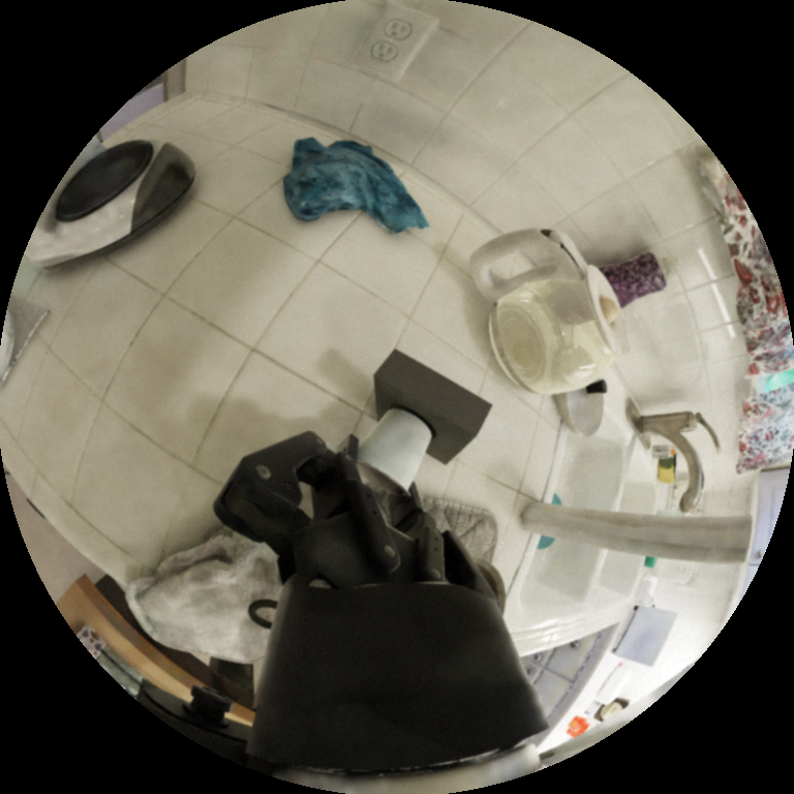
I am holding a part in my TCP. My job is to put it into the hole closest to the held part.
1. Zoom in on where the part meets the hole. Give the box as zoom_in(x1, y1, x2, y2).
zoom_in(370, 360, 480, 470)
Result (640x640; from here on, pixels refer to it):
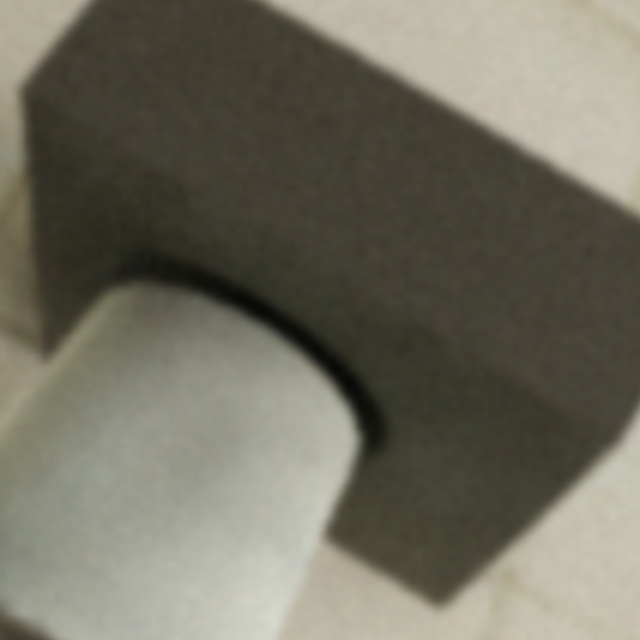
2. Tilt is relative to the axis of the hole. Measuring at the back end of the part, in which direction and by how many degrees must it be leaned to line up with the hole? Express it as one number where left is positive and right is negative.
+2°
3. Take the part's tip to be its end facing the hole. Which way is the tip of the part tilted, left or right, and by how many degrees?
Left, 2 degrees
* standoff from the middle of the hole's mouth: 2.7 mm
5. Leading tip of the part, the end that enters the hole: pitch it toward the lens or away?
Toward the lens
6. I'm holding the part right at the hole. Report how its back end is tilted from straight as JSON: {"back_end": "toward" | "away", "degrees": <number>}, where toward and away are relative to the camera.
{"back_end": "toward", "degrees": 5}
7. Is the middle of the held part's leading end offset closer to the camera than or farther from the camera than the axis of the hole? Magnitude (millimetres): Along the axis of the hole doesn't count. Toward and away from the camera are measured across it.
Hard to tell from this view: somewhere between 4.0 mm closer and 6.0 mm farther. I'd look again from closer, or from another side.
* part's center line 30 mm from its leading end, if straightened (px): [92, 576]
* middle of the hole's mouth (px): [242, 358]
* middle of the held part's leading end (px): [230, 375]
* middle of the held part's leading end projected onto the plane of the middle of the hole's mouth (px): [242, 357]
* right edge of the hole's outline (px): [383, 451]
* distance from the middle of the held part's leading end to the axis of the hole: 0.3 mm
